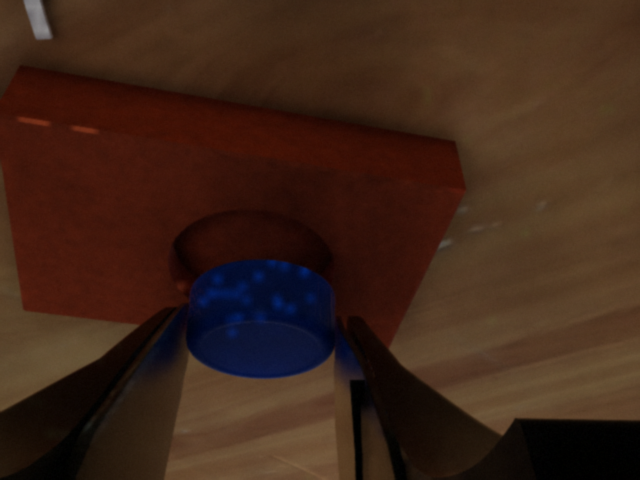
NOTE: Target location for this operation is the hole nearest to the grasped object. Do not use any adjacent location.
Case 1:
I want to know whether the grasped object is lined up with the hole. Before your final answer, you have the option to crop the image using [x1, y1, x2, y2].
[60, 130, 410, 480]
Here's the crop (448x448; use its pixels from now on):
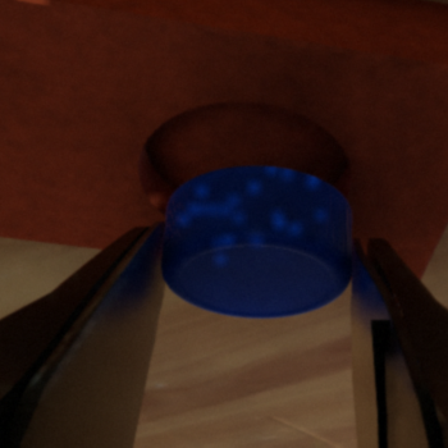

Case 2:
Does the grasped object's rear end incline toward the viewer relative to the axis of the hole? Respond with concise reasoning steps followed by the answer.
Leading end at (259, 216)
10 mm back along its center line: (257, 271)
If it were straight, that would be at (256, 266)
The difference has a component of 5.7 px away from the viewer
At about 3.77 px/mm, that's 5.7 / 3.77 = 1.5 mm
Its rear end leans asin(1.5 / 10) = 9° that way, so its leading end points toward the viewer
So: No

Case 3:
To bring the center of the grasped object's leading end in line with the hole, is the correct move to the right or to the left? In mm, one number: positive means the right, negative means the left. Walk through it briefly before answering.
Leading end at (259, 216), hole at (245, 178)
Gap along the axis ≈ 8.3 mm
Pushed straight in, it lands at (262, 178)
Its miss has a component of 16.9 px to the right
Scale that way ≈ 5.88 px/mm
Offset = 16.9 / 5.88 = 2.9 mm
So: -2.9

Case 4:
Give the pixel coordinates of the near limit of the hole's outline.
(250, 101)

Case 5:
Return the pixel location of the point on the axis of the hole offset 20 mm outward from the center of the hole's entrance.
(237, 275)

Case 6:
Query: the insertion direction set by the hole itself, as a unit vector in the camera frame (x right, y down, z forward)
[0.00, -0.72, 0.70]
